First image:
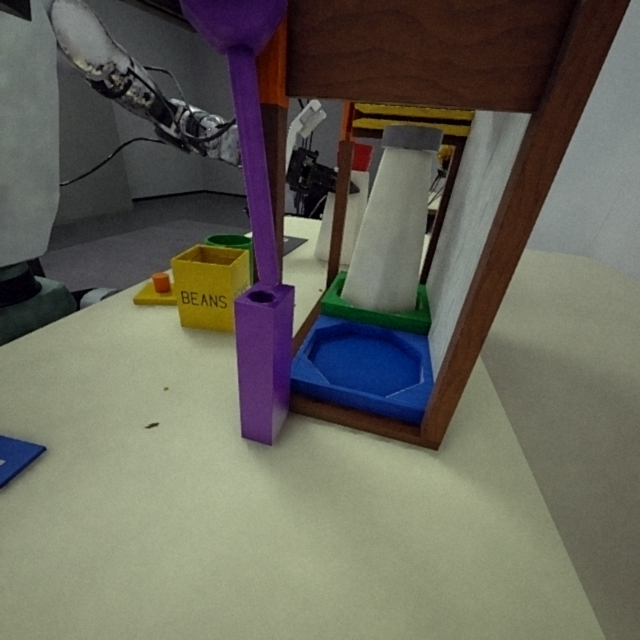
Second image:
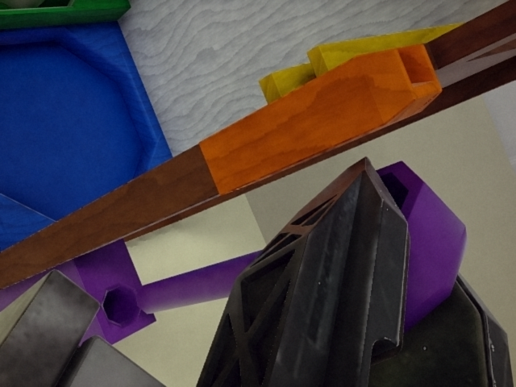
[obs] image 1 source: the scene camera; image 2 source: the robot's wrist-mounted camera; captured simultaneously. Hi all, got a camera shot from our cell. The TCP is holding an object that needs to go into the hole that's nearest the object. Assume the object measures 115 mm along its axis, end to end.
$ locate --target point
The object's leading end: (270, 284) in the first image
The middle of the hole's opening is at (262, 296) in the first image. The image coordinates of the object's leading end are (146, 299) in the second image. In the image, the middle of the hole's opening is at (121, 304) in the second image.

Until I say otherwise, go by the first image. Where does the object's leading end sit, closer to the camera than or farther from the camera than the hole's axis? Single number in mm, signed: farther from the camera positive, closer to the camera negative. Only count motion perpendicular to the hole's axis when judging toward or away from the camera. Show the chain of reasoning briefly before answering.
The first image: leading end at (270, 284), hole at (262, 296)
The second image: leading end at (146, 299), hole at (121, 304)
Let g be the gap along the axis, d the offset away from the first image's camera, and s the offset to the right in the first image
s ≈ 3.6 mm
In the first image it looks 5.4 mm out along the axis: 0.91 g + 0.42 d - 0.01 s = 5.4
In the second image it looks 0.5 mm across the axis (down is positive): -0.84 d - 0.53 s = 0.5
Solving: g = 7.3 mm, d = -2.9 mm
Final answer: -2.9
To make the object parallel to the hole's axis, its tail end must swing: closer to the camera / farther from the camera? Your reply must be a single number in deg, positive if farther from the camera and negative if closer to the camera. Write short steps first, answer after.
If it were straight, the object would be seen about 68° from end-on
It's seen about 71° from end-on
Its tail end leans 71 - 68 = 3° farther from the camera, so its leading end points closer to the camera
Final answer: -3
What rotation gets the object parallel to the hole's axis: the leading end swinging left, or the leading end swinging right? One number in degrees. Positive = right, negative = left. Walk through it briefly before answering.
Leading end at (270, 284)
50 mm back along its center line: (254, 161)
If it were straight, that would be at (271, 162)
The difference has a component of 17.3 px left
At about 2.68 px/mm, that's 17.3 / 2.68 = 6.5 mm
Its tail end leans asin(6.5 / 50) = 7° that way, so its leading end points right
Final answer: -7
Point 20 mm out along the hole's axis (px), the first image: (262, 255)
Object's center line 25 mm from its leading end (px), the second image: (183, 290)
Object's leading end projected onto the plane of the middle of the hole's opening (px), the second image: (134, 303)
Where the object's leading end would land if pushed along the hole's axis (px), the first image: (270, 299)
